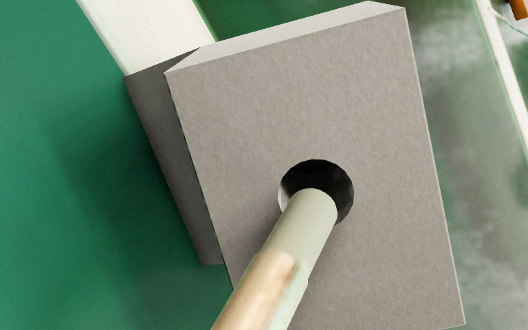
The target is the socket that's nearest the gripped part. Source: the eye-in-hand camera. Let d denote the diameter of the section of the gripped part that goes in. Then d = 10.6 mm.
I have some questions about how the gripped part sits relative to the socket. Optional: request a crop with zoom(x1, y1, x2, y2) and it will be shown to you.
zoom(170, 30, 470, 330)
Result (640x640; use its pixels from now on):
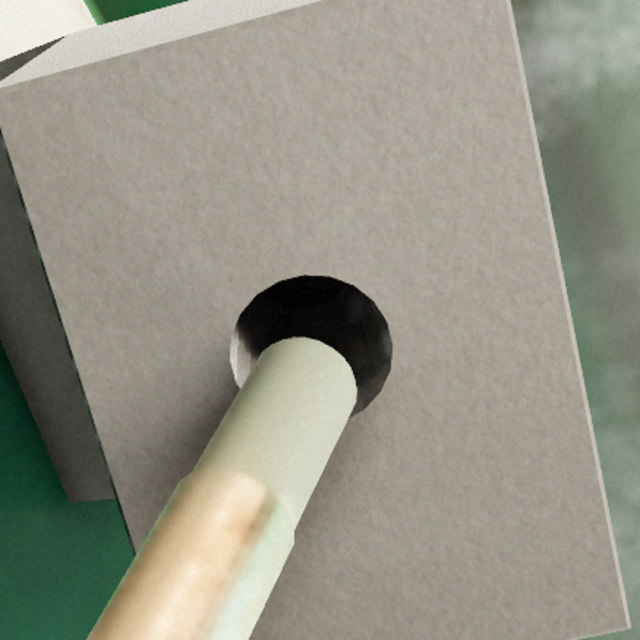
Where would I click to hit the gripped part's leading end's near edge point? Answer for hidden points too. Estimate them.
(299, 330)
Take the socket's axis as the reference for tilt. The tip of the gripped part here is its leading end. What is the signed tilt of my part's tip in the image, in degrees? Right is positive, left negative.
24.9°
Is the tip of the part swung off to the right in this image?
Yes.
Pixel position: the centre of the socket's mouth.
(311, 353)
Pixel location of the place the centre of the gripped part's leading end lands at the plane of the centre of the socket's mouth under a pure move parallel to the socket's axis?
(309, 354)
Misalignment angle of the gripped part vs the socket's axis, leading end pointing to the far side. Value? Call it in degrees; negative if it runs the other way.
-20.6
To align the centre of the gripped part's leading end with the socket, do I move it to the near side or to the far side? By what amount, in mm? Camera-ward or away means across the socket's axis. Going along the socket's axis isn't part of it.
0 mm
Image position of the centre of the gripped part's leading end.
(311, 371)
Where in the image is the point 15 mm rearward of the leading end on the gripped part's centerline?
(249, 488)
